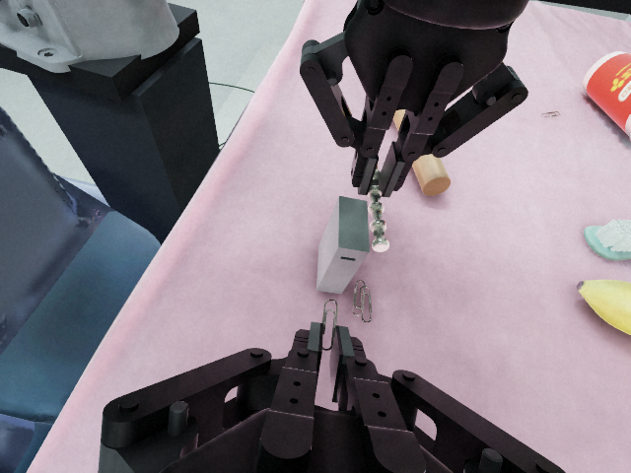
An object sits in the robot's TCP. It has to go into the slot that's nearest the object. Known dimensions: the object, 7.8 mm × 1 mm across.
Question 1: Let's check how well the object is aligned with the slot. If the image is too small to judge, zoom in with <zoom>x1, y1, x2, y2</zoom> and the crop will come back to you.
<zoom>260, 240, 410, 390</zoom>
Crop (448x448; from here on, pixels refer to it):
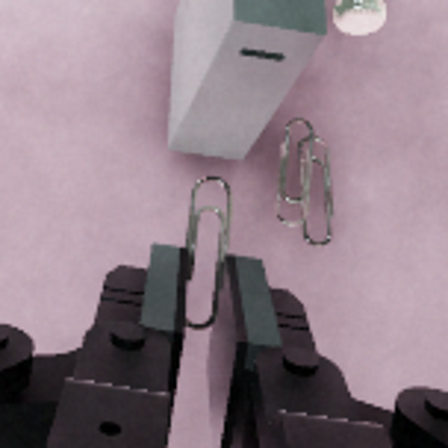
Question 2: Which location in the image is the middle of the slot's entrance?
[262, 54]
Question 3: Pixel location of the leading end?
[214, 176]
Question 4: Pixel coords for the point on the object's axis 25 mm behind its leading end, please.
[200, 310]
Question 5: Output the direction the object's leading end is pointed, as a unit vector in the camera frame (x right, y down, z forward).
[0.13, -0.81, 0.58]
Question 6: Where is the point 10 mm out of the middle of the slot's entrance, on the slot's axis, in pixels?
[262, 98]
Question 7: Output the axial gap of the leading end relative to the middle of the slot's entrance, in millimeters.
27 mm
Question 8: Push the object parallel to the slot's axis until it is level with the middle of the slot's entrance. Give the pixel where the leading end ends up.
[217, 52]
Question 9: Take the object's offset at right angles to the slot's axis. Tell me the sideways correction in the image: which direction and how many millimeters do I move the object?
Right, 9 mm
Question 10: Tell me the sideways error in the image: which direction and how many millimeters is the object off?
Left, 9 mm
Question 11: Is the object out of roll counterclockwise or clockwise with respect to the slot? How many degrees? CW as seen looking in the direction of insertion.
Can't tell exactly from this view: somewhere between 16° clockwise and 17° counterclockwise. A closer look or another angle would help.
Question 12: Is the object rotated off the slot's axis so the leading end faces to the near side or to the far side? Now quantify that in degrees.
far side, 1°
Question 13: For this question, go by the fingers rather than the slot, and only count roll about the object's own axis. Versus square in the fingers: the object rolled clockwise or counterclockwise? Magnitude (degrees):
Can't tell exactly from this view: probably between 14° clockwise and 19° counterclockwise. A closer look or another angle would help.
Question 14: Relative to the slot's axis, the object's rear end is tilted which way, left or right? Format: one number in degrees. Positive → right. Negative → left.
-4
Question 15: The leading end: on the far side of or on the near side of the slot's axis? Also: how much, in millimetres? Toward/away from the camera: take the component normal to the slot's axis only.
near side, 1 mm
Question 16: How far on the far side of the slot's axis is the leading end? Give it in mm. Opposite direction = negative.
-1
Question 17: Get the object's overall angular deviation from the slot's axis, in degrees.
4°
